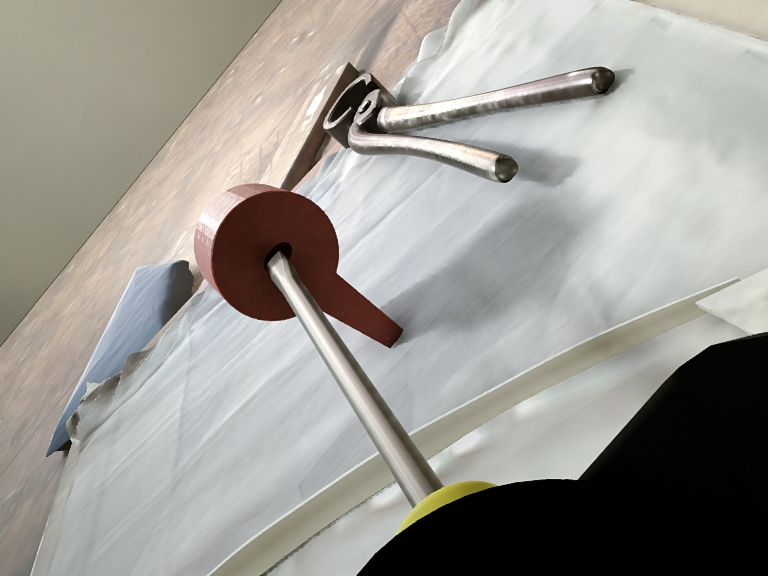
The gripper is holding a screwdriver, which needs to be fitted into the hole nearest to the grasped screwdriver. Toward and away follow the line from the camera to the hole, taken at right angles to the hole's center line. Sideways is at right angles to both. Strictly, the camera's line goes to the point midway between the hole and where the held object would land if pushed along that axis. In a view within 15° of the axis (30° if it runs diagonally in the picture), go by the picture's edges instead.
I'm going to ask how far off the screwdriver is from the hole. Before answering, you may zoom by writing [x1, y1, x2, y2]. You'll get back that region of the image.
[230, 220, 330, 320]
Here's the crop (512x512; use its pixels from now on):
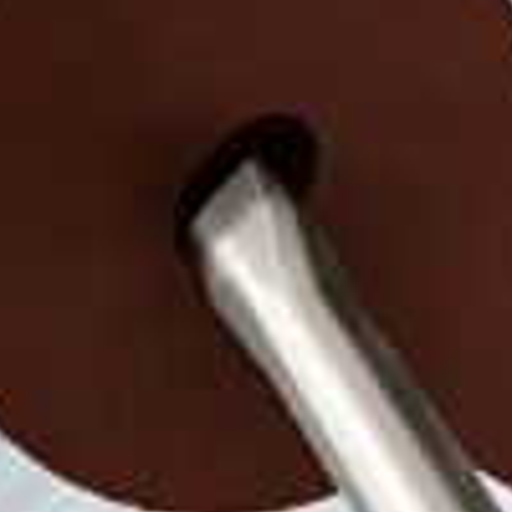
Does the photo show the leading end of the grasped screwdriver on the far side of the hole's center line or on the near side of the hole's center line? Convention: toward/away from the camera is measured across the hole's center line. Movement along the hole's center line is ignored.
Near side
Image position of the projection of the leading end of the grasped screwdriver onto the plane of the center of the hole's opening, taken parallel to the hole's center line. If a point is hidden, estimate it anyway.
(215, 192)
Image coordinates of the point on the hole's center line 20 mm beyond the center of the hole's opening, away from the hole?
(332, 243)
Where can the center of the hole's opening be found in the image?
(246, 192)
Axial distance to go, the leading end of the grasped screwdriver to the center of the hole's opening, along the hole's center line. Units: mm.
1.7 mm
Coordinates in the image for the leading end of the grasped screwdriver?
(222, 196)
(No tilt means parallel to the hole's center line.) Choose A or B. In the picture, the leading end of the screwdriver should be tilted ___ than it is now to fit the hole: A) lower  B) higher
A
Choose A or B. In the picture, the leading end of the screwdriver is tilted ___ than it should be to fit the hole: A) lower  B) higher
B
